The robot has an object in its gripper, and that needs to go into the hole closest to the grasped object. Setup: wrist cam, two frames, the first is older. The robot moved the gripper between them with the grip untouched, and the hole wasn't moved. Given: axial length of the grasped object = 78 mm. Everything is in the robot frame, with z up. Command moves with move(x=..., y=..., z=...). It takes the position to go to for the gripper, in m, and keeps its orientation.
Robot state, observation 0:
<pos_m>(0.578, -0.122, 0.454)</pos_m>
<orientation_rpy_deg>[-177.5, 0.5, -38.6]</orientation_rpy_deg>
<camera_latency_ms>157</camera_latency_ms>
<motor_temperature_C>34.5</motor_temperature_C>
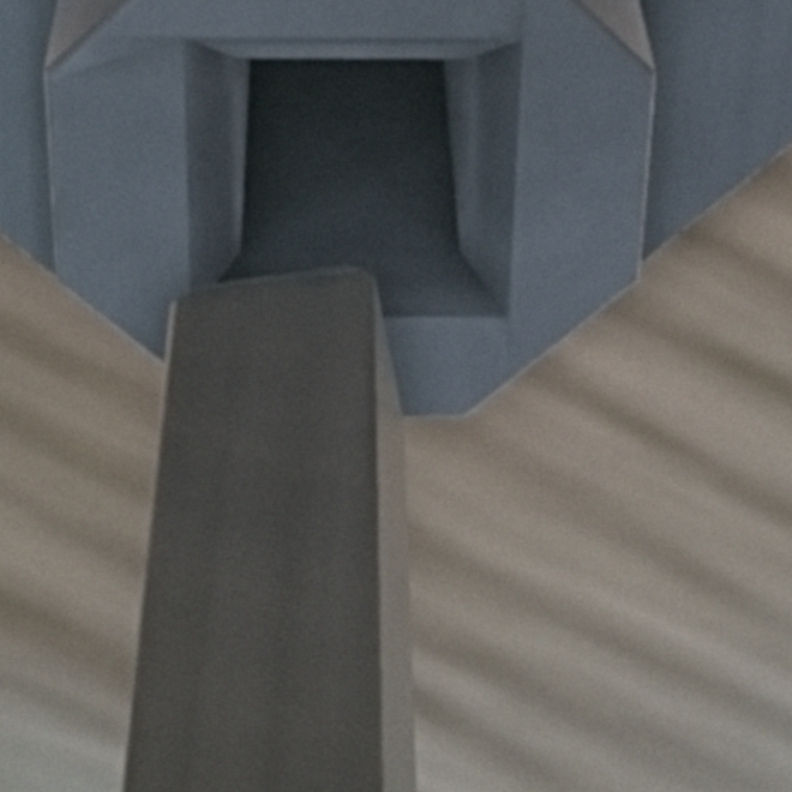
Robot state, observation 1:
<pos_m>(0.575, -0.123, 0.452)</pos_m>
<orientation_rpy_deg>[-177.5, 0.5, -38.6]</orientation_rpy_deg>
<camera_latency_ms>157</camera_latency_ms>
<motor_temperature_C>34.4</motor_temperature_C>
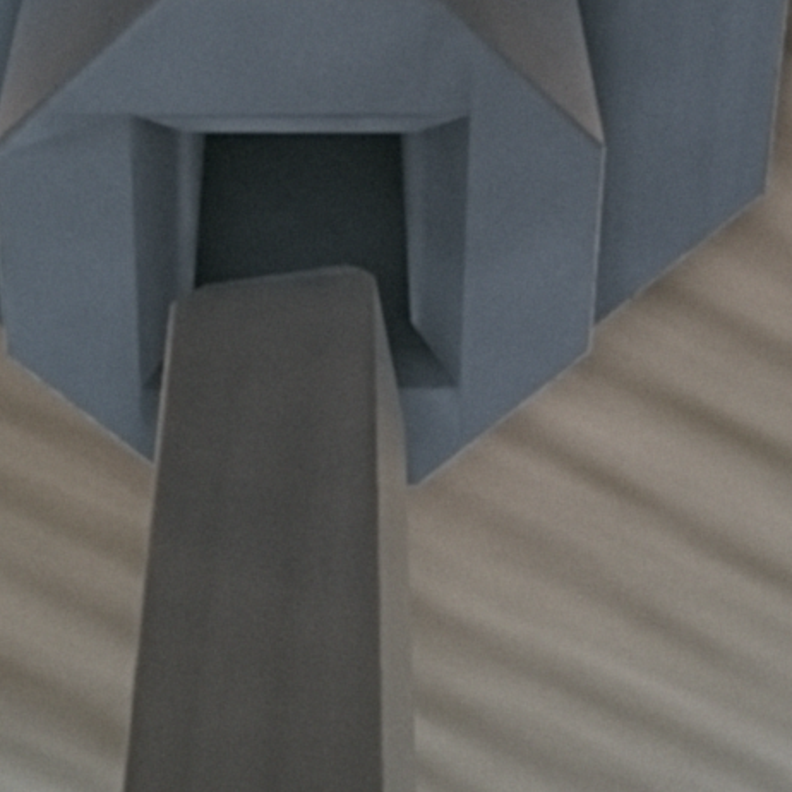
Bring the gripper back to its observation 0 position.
move(x=0.578, y=-0.122, z=0.454)
